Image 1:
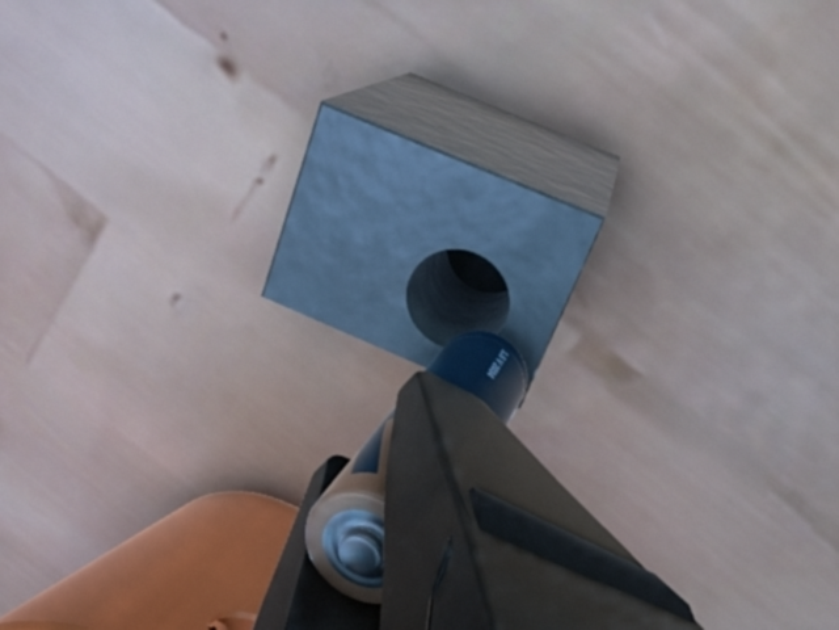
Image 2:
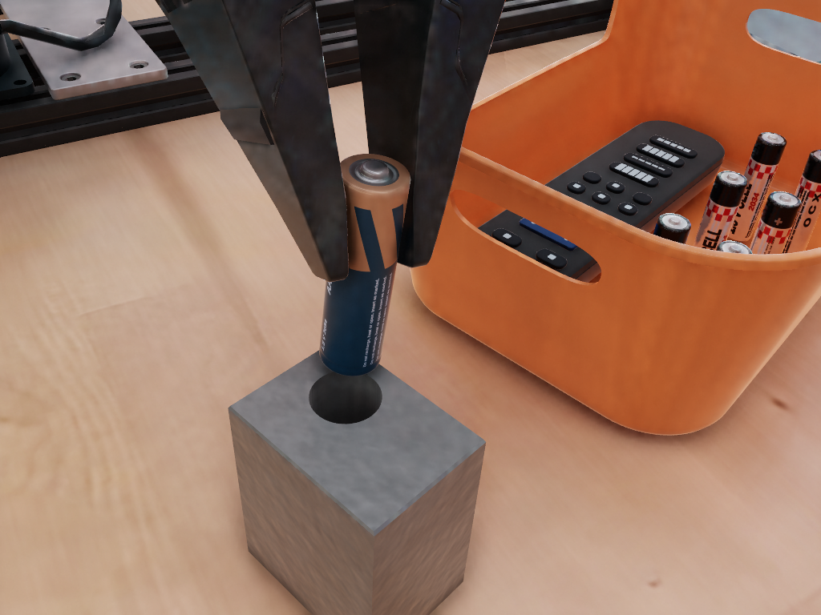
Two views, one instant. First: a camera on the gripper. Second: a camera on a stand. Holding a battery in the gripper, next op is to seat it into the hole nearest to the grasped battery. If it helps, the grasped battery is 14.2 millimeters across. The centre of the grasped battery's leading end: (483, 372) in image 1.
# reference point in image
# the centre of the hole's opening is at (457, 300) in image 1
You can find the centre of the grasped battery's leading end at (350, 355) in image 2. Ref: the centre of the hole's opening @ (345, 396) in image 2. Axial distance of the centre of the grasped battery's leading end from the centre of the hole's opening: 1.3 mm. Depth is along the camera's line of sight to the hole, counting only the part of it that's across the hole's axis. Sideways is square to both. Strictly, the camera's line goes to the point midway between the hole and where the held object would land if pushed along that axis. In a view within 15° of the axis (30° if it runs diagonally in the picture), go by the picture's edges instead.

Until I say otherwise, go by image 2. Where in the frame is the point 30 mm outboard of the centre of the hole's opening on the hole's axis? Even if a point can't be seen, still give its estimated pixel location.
(345, 290)
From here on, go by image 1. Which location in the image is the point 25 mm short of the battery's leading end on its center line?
(432, 447)
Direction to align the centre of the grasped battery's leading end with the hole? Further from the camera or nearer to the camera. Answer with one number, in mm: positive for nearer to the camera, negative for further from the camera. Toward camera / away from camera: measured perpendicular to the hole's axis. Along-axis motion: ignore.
8
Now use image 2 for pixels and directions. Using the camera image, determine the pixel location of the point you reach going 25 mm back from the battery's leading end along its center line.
(361, 270)
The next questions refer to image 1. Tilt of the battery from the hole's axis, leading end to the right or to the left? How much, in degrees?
4 deg right
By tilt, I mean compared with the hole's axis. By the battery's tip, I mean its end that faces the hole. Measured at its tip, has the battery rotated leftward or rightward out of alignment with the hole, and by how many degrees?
Rightward, 4°
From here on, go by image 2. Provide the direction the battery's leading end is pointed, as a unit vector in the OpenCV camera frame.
[-0.14, 0.75, 0.65]
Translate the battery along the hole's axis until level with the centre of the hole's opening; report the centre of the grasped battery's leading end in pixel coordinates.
(350, 359)
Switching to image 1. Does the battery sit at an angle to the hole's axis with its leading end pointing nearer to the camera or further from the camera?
nearer
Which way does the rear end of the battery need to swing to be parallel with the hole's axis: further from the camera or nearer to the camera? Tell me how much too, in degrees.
4 deg nearer
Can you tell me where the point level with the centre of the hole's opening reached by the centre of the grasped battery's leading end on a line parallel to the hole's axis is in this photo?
(484, 369)
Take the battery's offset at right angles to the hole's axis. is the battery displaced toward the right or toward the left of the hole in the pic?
toward the right
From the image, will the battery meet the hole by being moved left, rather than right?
Yes
